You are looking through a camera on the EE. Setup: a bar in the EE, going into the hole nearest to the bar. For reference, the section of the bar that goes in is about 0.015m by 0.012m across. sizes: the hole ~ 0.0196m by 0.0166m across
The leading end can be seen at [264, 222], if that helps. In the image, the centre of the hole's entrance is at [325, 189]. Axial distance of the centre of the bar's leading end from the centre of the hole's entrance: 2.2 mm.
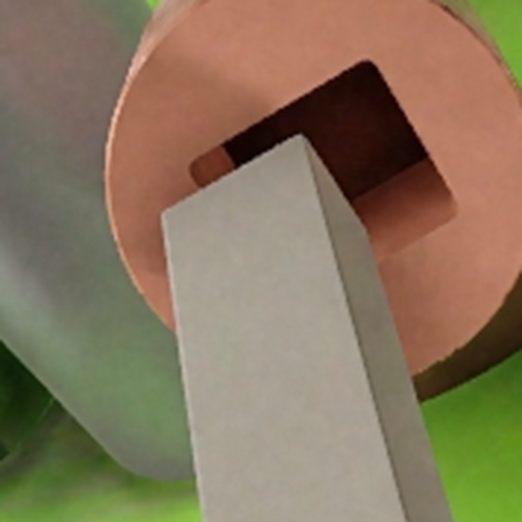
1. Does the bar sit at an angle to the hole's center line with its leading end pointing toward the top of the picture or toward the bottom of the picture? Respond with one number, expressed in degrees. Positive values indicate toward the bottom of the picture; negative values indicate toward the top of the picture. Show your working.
Leading end at [264, 222]
30 mm back along its center line: [300, 386]
If it were straight, that would be at [261, 315]
The difference has a component of 75.7 px toward the bottom of the picture
At about 12.18 px/mm, that's 75.7 / 12.18 = 6.2 mm
Its rear end leans asin(6.2 / 30) = 12° that way, so its leading end points toward the top of the picture
=> -12

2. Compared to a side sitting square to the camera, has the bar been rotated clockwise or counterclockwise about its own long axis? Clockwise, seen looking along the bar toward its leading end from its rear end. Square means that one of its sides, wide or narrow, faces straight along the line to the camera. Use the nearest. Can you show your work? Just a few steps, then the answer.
Across its leading end, its midline runs from [194, 262] to [335, 181]
Square to the camera, that would run from [182, 238] to [346, 206]
So it's rolled about 20° counterclockwise
=> Counterclockwise

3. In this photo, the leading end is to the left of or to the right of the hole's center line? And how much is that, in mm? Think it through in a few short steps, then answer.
Leading end at [264, 222], hole at [325, 189]
Gap along the axis ≈ 2.2 mm
Pushed straight in, it lands at [264, 216]
Its miss has a component of 62.3 px left
Scale that way ≈ 11.02 px/mm
Offset = 62.3 / 11.02 = 5.7 mm
=> Left, 5.7 mm

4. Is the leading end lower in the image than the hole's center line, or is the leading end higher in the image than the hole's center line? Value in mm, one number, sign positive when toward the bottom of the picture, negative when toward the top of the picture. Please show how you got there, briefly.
Leading end at [264, 222], hole at [325, 189]
Gap along the axis ≈ 2.2 mm
Pushed straight in, it lands at [264, 216]
Its miss has a component of 24.6 px toward the bottom of the picture
Scale that way ≈ 10.82 px/mm
Offset = 24.6 / 10.82 = 2.3 mm
=> +2.3

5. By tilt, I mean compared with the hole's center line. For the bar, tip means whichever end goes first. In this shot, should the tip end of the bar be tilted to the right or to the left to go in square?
It should be tilted to the right.

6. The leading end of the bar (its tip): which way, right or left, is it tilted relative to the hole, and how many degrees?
Left, 5°

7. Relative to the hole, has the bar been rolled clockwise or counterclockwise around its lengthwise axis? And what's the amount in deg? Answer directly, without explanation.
0°
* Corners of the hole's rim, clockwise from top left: [184, 165], [370, 55], [463, 213], [282, 318]
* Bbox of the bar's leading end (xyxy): [157, 128, 369, 312]
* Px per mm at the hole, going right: 11.0
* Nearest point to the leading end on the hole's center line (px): [326, 195]
